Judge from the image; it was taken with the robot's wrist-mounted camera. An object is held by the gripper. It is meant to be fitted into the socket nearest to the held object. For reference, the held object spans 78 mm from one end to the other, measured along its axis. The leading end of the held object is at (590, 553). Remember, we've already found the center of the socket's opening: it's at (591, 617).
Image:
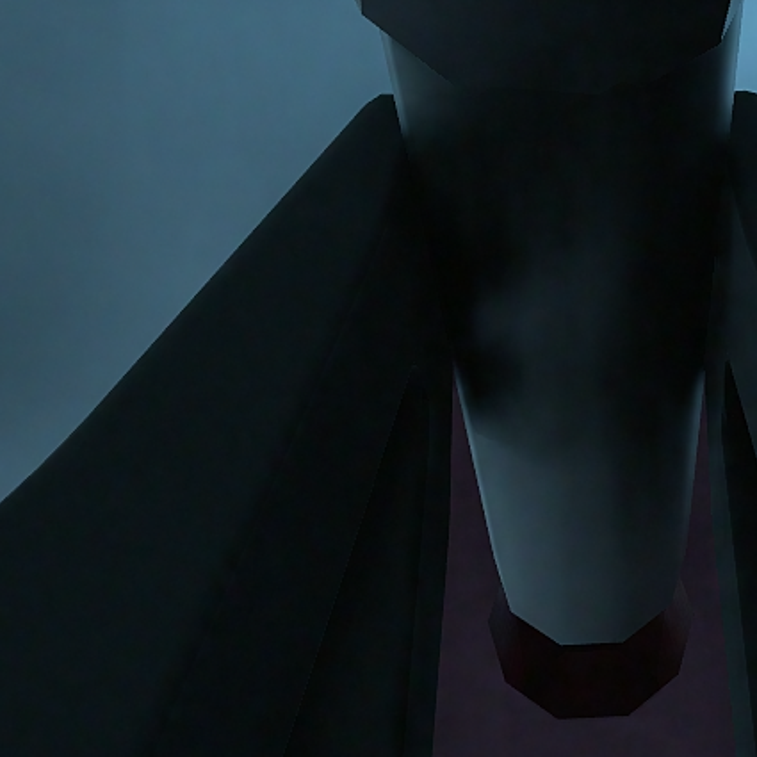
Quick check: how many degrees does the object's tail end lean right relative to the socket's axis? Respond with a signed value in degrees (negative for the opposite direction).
-1
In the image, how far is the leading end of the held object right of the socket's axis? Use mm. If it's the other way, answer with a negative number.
-0.1
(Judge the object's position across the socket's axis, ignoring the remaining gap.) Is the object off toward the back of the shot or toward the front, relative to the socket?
Toward the front
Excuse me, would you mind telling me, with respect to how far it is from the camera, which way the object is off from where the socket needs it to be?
Too near the camera
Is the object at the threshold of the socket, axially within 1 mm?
No
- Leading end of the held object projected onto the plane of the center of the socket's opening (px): (590, 650)
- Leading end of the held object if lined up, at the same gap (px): (591, 516)
